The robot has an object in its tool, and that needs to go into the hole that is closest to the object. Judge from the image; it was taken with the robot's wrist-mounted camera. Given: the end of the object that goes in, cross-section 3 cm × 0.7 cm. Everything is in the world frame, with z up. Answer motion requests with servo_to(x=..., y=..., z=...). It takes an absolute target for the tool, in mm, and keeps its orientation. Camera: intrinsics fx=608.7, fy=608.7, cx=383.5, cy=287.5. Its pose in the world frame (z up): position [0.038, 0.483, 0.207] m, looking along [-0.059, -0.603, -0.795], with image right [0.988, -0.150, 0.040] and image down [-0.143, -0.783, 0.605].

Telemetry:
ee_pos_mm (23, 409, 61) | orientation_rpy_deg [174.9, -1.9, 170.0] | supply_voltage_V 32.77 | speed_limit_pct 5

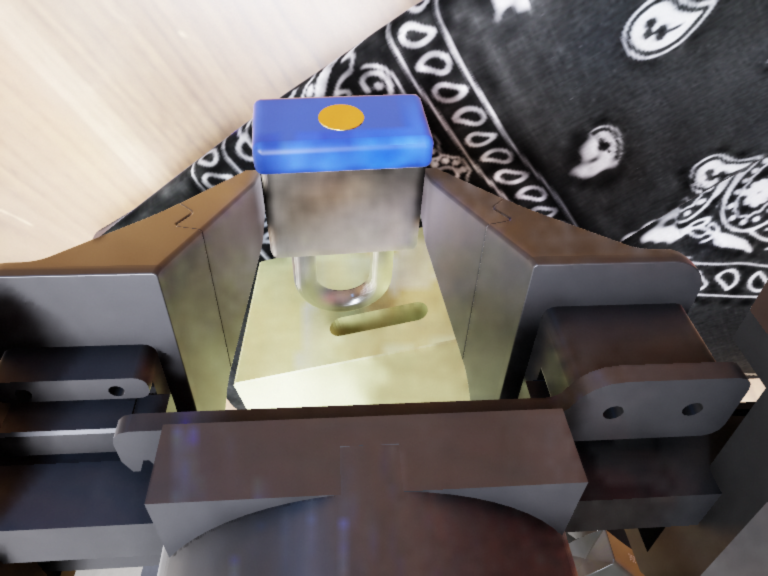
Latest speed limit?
5%

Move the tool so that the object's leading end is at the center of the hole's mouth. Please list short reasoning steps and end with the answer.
Now at (23, 409, 61)
Move by (11, -1, 6)
x: 23 + 11 = 34
y: 409 - 1 = 408
z: 61 + 6 = 67
=> servo_to(x=34, y=408, z=67)
